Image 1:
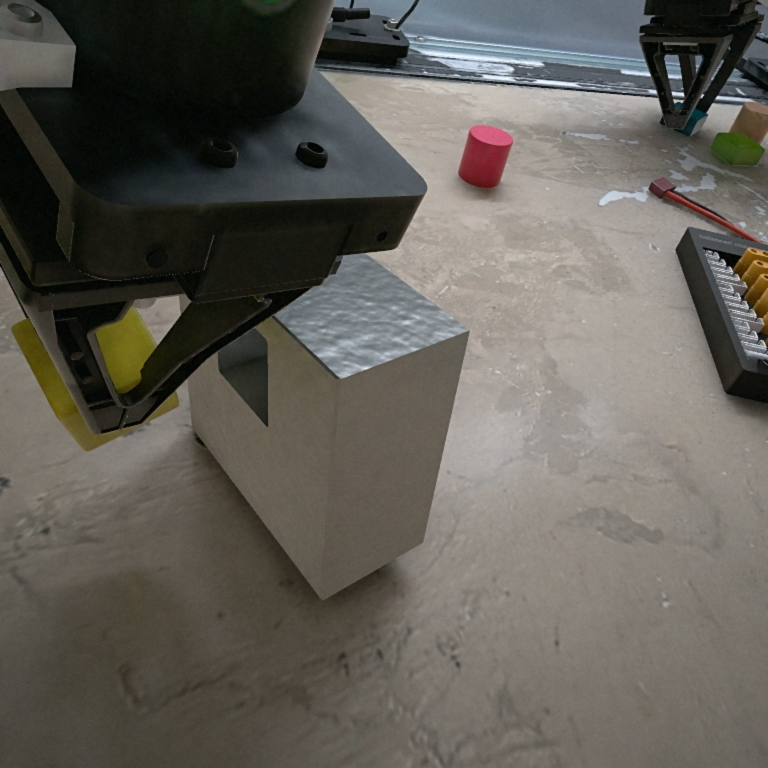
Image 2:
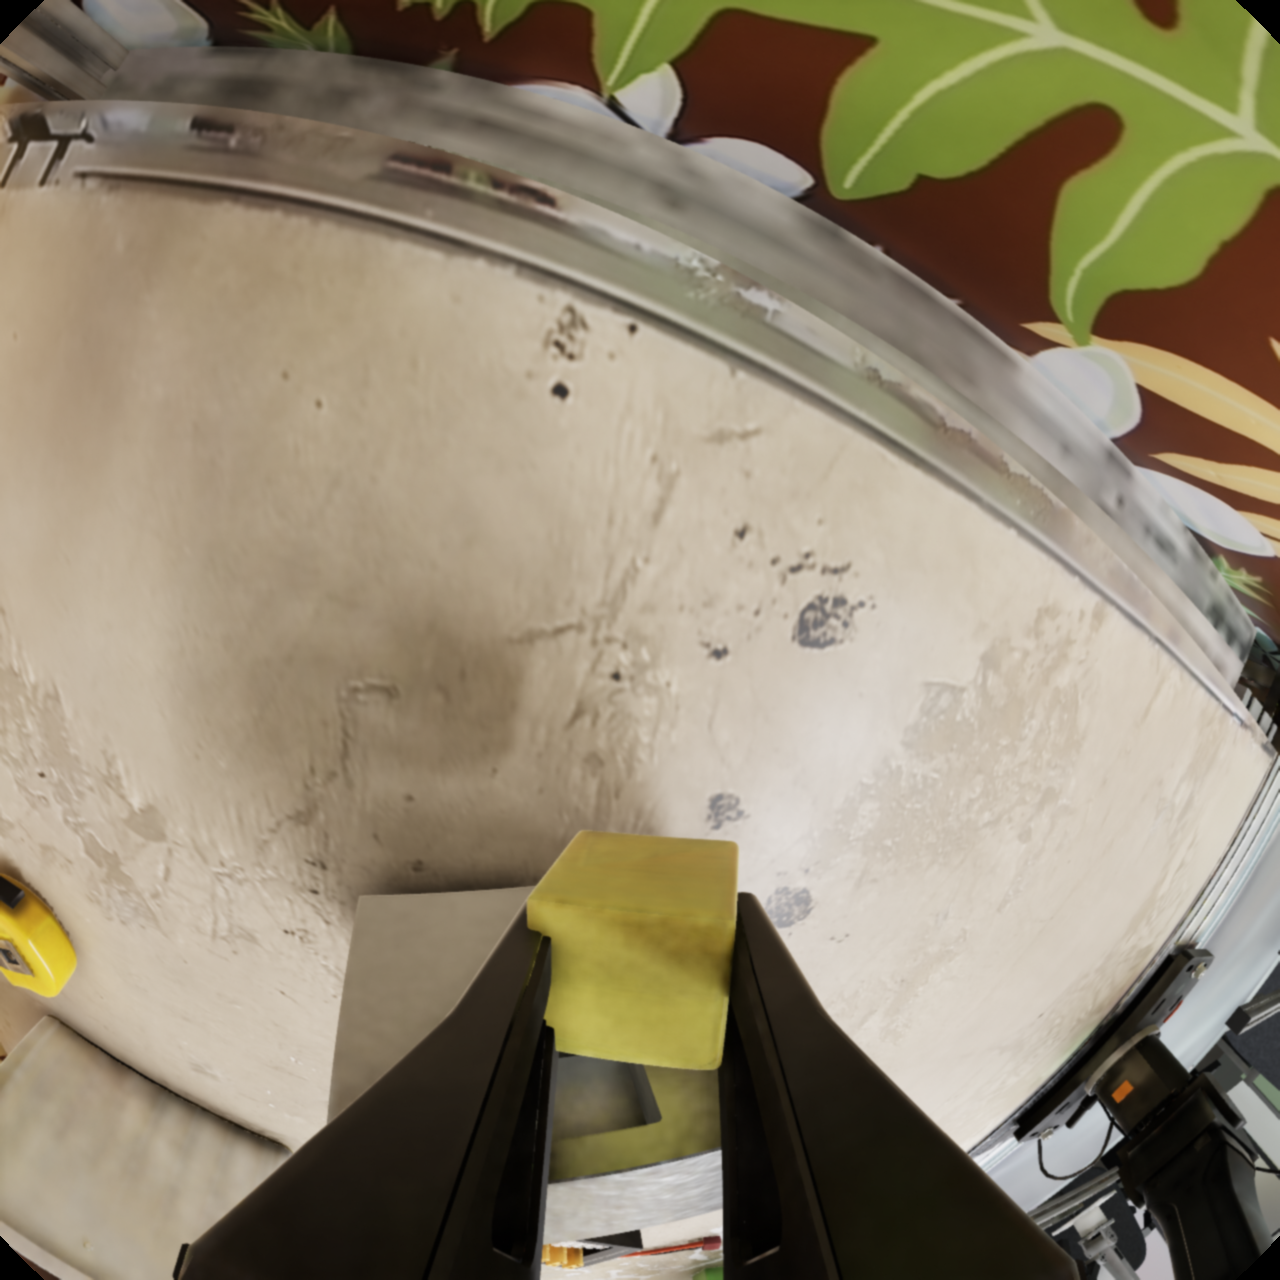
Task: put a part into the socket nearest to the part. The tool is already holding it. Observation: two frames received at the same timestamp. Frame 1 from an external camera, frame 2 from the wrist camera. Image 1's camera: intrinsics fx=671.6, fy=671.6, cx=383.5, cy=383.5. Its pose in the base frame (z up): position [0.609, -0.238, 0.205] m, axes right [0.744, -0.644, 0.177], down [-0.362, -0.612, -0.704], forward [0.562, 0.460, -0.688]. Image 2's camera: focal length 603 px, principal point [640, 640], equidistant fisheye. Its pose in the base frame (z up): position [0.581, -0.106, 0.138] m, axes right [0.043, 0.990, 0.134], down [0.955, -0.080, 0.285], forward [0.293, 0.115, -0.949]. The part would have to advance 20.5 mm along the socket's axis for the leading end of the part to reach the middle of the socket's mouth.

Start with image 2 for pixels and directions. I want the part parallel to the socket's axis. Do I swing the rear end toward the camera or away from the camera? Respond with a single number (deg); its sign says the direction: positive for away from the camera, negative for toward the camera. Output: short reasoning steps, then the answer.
If it were straight, the part would be seen about 38° from end-on
It's seen about 51° from end-on
Its rear end leans 51 - 38 = 13° away from the camera, so its leading end points toward the camera
=> -13

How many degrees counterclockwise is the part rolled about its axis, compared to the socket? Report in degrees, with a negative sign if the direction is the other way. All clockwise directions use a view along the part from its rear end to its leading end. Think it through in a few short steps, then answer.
Across its leading end, its midline runs from [560, 999] to [725, 1018]
Matched to the socket, that would run from [557, 1021] to [719, 997]
So it's rolled about 25° clockwise
=> -25

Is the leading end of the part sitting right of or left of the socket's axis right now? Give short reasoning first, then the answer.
Leading end at [641, 1011], socket at [564, 1072]
Gap along the axis ≈ 20.5 mm
Pushed straight in, it lands at [637, 1069]
Its miss has a component of 73.7 px right
Scale that way ≈ 5.04 px/mm
Offset = 73.7 / 5.04 = 14.6 mm
=> right

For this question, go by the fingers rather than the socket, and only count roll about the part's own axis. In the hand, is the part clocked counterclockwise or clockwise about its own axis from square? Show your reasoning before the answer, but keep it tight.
Across its leading end, its midline runs from [560, 999] to [725, 1018]
Square in the fingers, that would run from [557, 1007] to [725, 1010]
So it's rolled about 10° clockwise
=> clockwise
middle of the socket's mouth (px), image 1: [240, 357]
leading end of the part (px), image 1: [151, 345]
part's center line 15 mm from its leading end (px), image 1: [101, 368]
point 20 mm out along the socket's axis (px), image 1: [175, 378]
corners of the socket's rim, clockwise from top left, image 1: [213, 285], [267, 340], [268, 428], [218, 371]
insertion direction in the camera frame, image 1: [0.79, -0.31, 0.53]
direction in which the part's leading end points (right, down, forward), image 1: [0.82, -0.45, 0.35]
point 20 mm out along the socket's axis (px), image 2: [558, 1015]
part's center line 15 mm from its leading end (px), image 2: [643, 944]
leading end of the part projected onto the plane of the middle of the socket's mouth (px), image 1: [217, 326]

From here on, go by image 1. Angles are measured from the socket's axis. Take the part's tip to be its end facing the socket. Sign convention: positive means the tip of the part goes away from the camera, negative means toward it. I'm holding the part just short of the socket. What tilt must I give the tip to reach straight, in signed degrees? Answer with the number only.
10

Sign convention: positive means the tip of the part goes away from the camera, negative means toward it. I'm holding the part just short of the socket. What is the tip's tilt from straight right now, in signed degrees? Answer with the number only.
-10
